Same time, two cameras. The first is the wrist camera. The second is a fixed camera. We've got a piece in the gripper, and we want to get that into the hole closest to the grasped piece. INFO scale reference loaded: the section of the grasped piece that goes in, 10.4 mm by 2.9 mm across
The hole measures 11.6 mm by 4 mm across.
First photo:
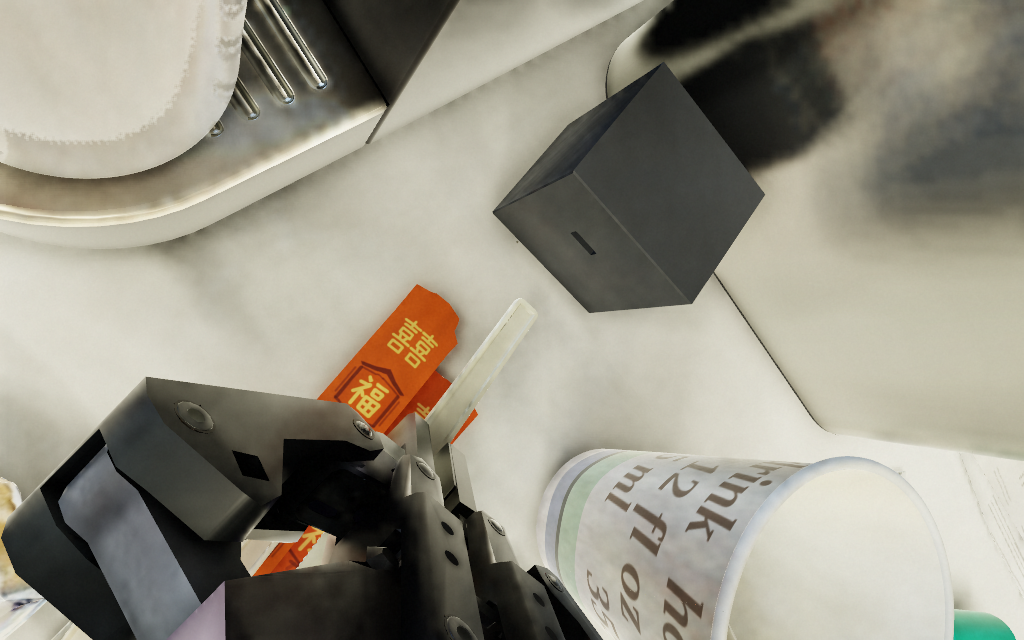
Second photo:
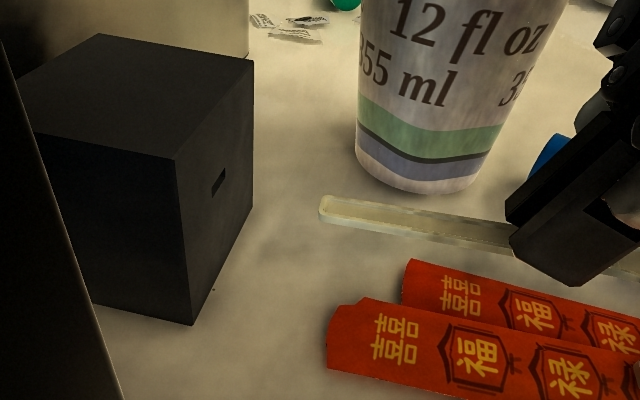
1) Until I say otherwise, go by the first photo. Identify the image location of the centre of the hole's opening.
(583,243)
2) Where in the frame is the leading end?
(528,305)
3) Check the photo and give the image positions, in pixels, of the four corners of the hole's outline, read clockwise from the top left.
(570,232), (576,230), (597,253), (590,255)
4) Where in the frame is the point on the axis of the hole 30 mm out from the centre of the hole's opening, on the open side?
(535,304)
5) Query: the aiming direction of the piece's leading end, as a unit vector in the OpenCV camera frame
[0.56, -0.77, 0.32]
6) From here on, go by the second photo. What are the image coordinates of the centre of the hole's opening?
(218,182)
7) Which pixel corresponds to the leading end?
(319,207)
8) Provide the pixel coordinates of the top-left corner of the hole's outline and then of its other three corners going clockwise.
(225,166), (225,177), (211,198), (211,188)
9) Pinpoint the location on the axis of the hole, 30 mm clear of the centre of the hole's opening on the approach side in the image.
(314,201)
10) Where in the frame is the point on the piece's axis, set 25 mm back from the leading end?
(404,221)
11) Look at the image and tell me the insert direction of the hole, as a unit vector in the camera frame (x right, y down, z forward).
[-0.98, -0.20, 0.09]
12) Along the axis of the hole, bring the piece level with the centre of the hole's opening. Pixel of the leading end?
(216,186)
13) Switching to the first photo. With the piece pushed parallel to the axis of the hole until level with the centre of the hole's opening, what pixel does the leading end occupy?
(580,239)
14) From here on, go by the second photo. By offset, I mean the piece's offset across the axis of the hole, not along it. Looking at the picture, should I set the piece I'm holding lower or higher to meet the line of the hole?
higher
